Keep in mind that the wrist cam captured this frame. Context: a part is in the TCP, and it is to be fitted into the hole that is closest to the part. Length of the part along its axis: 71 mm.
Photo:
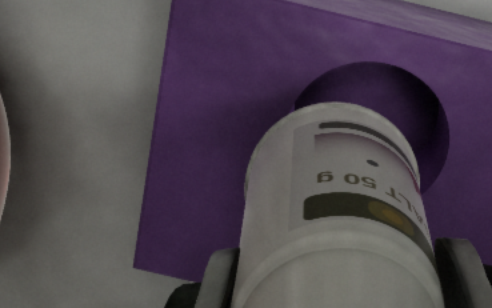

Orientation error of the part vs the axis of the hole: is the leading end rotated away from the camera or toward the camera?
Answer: Away

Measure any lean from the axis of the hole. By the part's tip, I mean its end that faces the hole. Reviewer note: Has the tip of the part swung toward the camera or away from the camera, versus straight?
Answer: The tip has swung 5° away from the camera.

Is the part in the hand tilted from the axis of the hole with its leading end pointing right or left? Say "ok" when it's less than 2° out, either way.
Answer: Left

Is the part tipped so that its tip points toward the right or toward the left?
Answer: Its tip points toward the left.

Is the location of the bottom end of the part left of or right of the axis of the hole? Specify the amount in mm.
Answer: Left, 8.8 mm

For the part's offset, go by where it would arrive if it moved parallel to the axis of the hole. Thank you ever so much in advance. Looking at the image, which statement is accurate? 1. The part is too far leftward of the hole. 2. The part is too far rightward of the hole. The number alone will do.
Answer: 1

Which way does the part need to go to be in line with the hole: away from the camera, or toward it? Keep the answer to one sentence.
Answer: It needs to go toward the camera.

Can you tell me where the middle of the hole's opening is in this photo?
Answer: x=366, y=141

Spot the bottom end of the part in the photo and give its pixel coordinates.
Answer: x=332, y=185

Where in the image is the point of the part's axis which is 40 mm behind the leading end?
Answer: x=334, y=286

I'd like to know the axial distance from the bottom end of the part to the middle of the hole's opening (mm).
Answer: 15.2 mm

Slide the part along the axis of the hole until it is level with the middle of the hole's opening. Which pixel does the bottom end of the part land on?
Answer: x=335, y=156

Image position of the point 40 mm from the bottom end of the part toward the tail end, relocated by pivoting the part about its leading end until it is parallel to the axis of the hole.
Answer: x=320, y=302
